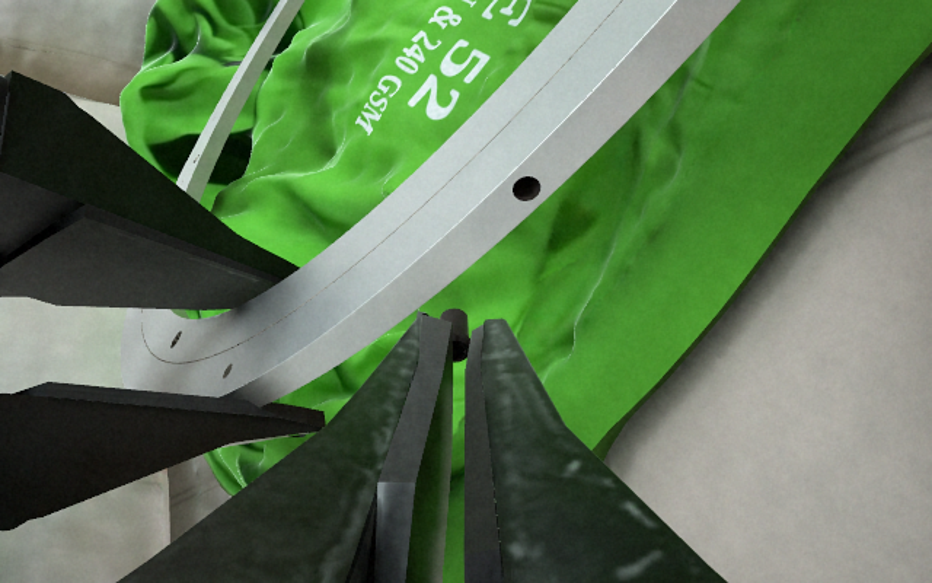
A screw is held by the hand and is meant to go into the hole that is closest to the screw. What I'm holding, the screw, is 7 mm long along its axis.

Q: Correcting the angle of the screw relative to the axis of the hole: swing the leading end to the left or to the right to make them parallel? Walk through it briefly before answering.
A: Leading end at (453, 319)
10 mm back along its center line: (455, 366)
If it were straight, that would be at (459, 366)
The difference has a component of 4.0 px to the left
At about 7.27 px/mm, that's 4.0 / 7.27 = 0.6 mm
Its tail end leans asin(0.6 / 10) = 3° that way, so its leading end points to the right
Answer: left
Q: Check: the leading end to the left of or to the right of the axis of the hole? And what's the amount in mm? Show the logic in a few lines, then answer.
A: Leading end at (453, 319), hole at (526, 188)
Gap along the axis ≈ 16.7 mm
Pushed straight in, it lands at (446, 252)
Its miss has a component of 91.0 px to the left
Scale that way ≈ 6.27 px/mm
Offset = 91.0 / 6.27 = 14.5 mm
Answer: 14.5 mm left
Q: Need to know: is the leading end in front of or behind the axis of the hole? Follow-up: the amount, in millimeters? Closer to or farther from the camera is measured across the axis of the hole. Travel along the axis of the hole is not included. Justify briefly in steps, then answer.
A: Leading end at (453, 319), hole at (526, 188)
Gap along the axis ≈ 16.7 mm
Pushed straight in, it lands at (446, 252)
Its miss has a component of 47.4 px away from the viewer
Scale that way ≈ 5.2 px/mm
Offset = 47.4 / 5.2 = 9.1 mm
Answer: 9.1 mm behind
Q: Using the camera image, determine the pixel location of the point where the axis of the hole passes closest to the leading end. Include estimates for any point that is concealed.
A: (544, 251)
